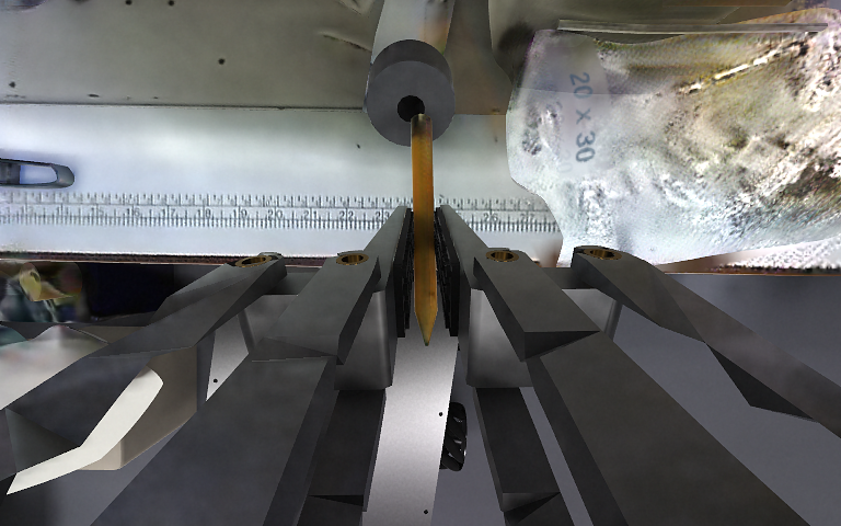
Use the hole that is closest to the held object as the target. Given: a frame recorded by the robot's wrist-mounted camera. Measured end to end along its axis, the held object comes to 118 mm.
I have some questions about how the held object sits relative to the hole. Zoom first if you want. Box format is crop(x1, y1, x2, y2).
crop(360, 40, 490, 170)
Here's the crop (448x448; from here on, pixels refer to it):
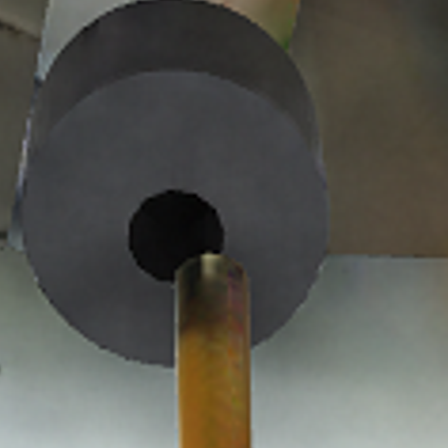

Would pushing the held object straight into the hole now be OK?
No. Tilt the held object's rear end 16 degrees towards the camera, pivoting on its leading end. Move the held object 5 mm left. Then push it straight in.
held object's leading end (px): (210, 274)
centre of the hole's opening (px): (176, 238)
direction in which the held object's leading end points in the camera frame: [-0.02, -0.97, 0.23]
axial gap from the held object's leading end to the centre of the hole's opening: 9 mm
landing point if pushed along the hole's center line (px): (209, 241)
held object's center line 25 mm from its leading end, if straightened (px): (215, 382)
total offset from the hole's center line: 5 mm
